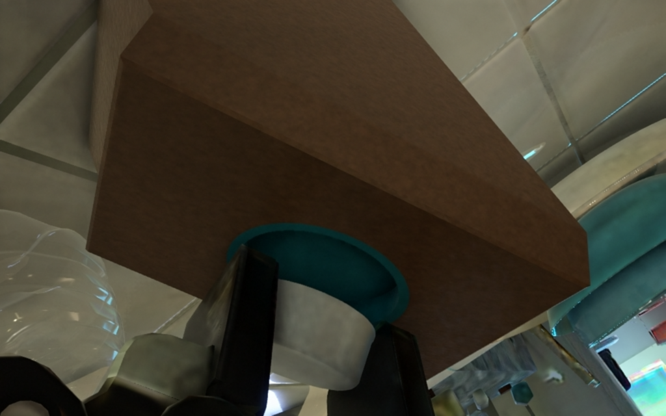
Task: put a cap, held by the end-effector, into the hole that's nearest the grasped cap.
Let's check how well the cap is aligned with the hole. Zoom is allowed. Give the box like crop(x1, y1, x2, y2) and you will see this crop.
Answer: crop(130, 90, 450, 410)
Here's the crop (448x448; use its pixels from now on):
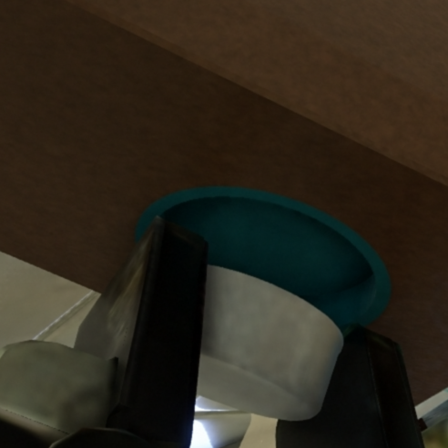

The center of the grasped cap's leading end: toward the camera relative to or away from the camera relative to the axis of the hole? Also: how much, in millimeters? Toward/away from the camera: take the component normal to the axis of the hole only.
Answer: away, 3.0 mm

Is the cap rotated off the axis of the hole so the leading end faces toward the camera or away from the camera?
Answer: toward

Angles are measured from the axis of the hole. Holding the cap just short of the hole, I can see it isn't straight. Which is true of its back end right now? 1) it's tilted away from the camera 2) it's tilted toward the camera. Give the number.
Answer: 1

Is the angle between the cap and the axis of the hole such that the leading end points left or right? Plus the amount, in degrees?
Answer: right, 4°
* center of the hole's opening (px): (260, 269)
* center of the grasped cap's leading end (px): (247, 309)
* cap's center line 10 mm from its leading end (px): (222, 378)
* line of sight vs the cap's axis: 72°
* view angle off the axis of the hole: 58°
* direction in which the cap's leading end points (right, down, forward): [0.32, -0.82, 0.47]
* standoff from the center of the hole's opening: 4.9 mm
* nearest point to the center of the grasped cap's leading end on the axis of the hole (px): (251, 299)
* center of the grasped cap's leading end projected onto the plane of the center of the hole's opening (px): (256, 280)
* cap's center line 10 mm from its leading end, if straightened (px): (228, 375)
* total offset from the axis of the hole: 3.0 mm
